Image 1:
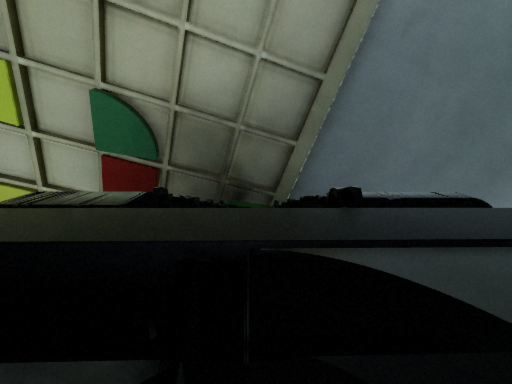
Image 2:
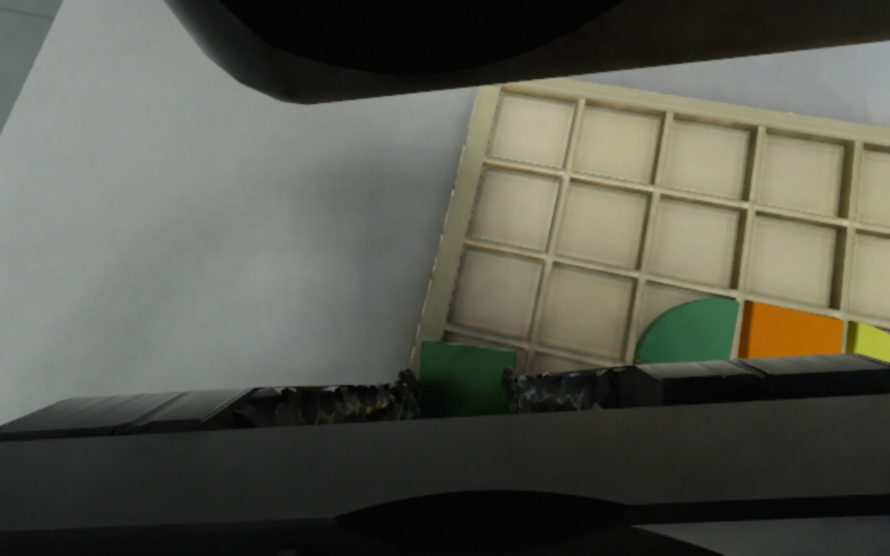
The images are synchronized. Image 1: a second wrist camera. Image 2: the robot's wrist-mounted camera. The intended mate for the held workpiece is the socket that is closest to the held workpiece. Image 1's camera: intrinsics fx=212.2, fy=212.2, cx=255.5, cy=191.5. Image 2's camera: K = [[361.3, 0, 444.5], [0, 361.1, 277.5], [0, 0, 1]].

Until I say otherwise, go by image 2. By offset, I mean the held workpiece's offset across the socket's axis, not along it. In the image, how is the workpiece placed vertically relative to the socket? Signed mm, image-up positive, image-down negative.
-1.3 mm

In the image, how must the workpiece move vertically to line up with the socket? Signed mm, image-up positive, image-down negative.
+1.3 mm

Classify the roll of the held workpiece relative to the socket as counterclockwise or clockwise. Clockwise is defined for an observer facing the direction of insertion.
Counterclockwise

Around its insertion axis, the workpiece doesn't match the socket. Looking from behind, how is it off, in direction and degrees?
Counter-clockwise by 6.5°

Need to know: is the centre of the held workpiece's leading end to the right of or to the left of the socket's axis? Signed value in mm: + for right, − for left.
-3.5

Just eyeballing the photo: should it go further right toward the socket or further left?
It should go further right.
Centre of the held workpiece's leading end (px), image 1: [249, 223]
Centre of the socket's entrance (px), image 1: [242, 210]
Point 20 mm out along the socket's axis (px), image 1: [242, 234]
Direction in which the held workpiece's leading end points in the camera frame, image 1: [-0.03, -0.50, 0.87]
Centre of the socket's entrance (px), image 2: [475, 381]
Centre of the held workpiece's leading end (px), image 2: [463, 391]
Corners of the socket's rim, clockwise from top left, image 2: [443, 328], [527, 348], [509, 437], [422, 414]
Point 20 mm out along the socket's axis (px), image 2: [476, 390]
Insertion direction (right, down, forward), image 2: [0.07, 0.16, 0.99]
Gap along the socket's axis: 13.1 mm
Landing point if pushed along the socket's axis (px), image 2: [464, 385]
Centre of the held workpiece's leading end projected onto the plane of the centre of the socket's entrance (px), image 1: [249, 209]
